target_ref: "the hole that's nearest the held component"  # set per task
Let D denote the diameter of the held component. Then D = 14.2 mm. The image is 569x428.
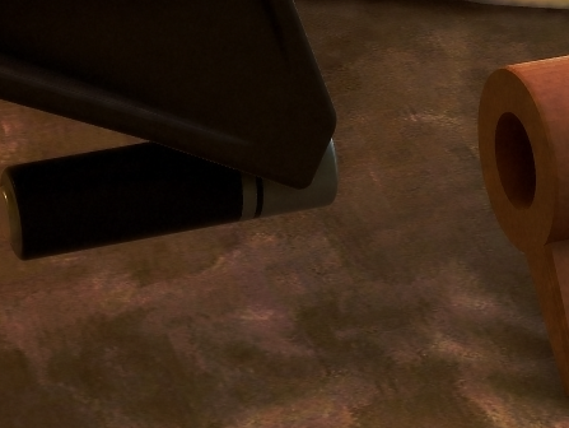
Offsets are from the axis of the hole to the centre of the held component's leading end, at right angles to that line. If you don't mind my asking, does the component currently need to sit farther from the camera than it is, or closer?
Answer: closer
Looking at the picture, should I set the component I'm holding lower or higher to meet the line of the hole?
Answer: lower
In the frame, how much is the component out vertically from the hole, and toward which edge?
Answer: 5.4 mm, toward the top edge
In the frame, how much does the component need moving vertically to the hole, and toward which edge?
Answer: 5.4 mm, toward the bottom edge
